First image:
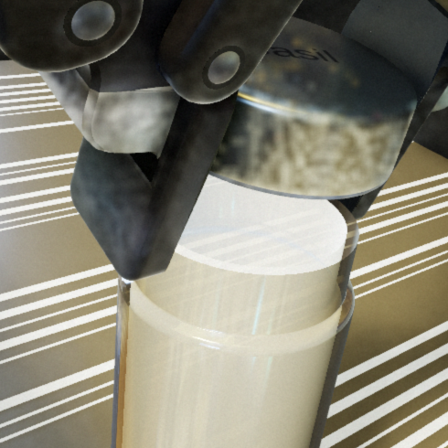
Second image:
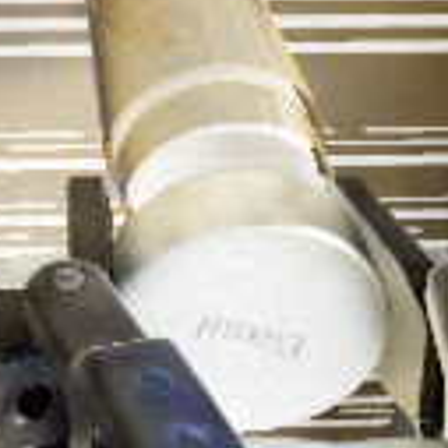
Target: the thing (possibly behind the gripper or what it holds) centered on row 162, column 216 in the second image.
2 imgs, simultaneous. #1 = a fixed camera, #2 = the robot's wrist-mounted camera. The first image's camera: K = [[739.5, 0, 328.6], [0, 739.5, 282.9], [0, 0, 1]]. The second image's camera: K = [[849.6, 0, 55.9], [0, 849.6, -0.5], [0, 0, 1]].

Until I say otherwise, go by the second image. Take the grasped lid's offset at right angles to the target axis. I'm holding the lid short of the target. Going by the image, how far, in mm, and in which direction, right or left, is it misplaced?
2.4 mm, left
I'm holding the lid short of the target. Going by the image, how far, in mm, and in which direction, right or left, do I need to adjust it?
2.4 mm, right
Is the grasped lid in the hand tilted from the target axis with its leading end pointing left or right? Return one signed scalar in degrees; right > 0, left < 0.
0
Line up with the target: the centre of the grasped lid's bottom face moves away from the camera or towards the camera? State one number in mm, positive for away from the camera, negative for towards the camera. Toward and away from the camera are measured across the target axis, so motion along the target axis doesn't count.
-0.2
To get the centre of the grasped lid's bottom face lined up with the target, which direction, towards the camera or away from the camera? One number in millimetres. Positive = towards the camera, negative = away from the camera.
0.2
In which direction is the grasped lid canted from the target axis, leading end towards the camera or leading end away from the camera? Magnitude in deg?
away, 6°
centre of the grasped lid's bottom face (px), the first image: (267, 130)
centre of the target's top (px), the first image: (241, 271)
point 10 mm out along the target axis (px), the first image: (248, 224)
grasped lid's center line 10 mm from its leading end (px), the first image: (282, 75)
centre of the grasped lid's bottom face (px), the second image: (233, 273)
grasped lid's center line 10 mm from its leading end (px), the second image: (245, 318)
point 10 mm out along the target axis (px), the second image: (226, 198)
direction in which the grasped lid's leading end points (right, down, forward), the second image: [0.00, -0.42, 0.91]
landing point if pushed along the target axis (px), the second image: (204, 166)
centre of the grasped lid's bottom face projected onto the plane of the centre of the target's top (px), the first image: (247, 265)
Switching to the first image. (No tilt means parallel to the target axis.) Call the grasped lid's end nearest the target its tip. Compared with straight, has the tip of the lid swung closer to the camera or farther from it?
farther
